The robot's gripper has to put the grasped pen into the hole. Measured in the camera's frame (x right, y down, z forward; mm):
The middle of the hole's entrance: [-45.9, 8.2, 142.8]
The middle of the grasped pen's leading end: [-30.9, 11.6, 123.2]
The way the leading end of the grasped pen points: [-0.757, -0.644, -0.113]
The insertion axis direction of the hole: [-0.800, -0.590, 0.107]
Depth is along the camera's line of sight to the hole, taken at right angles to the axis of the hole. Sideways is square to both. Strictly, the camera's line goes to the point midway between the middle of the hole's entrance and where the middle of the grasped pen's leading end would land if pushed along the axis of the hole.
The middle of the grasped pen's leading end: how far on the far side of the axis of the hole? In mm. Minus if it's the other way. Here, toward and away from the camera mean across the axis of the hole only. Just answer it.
-18.9
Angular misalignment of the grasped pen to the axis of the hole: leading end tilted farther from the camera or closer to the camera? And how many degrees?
13.2° closer
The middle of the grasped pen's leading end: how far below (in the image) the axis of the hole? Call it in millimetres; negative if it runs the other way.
-1.8
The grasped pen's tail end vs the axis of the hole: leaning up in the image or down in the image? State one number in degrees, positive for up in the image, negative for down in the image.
-0.9
